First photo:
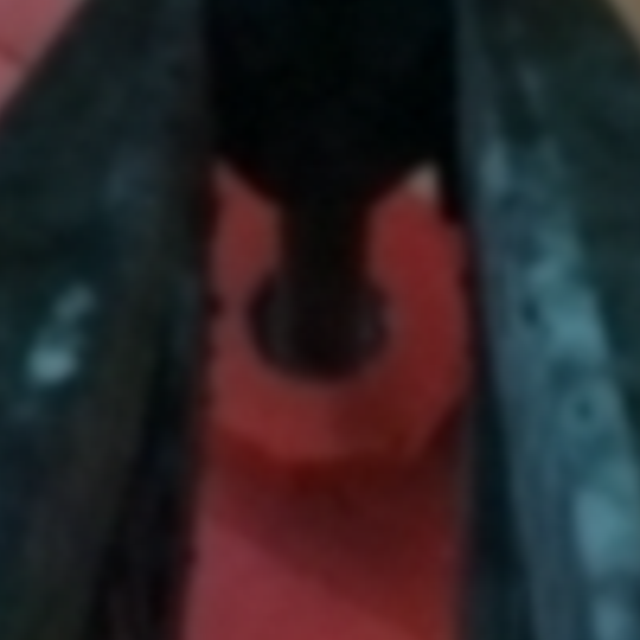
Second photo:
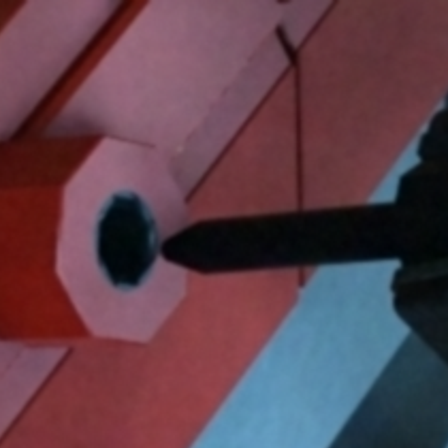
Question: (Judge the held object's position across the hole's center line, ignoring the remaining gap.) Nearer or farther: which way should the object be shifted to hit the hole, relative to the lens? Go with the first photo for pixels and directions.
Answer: Farther
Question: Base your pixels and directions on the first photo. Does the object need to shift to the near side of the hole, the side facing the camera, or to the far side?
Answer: far
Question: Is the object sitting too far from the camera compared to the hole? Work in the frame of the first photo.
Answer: No
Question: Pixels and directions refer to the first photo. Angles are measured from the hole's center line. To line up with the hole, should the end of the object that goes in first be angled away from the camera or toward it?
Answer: away
